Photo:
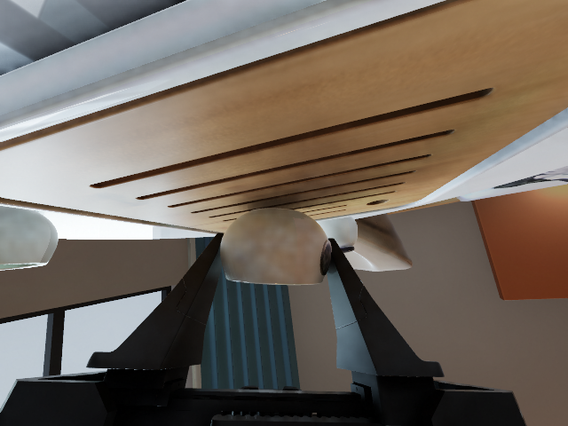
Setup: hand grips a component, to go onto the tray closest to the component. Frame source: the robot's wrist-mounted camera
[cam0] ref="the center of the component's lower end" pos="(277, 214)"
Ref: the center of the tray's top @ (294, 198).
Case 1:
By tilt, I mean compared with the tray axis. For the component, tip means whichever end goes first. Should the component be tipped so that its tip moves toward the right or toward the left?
Its tip should move toward the left.
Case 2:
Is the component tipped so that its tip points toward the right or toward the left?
Its tip points toward the right.
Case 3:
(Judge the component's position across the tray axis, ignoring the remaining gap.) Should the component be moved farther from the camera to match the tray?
No
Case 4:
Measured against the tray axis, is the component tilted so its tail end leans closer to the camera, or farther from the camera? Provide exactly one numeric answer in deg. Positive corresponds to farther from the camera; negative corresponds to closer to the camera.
-1
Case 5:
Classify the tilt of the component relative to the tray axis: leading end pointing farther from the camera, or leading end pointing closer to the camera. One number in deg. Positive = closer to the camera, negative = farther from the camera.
-1
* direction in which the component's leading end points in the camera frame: [0.04, -0.98, 0.22]
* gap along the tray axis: 0.61 cm
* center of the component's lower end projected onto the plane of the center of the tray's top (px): (276, 205)
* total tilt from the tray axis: 9 degrees
